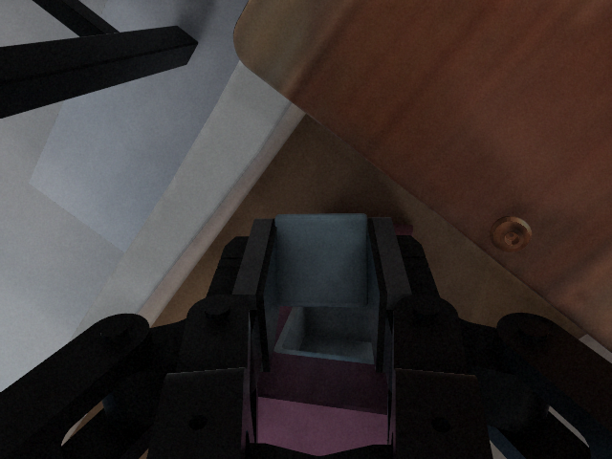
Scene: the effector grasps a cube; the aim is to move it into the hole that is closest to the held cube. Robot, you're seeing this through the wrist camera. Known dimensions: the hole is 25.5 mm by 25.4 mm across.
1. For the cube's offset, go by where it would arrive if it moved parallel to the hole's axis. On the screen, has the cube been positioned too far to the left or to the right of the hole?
It has been positioned too far to the left.

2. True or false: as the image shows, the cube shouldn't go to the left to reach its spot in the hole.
True

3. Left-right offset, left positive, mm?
2.9 mm

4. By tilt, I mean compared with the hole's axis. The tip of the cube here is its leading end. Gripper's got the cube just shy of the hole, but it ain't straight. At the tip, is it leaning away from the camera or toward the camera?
Toward

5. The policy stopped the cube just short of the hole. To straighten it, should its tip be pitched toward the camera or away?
Its tip should be pitched away from the camera.

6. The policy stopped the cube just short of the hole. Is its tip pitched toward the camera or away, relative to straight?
Its tip is pitched toward the camera.
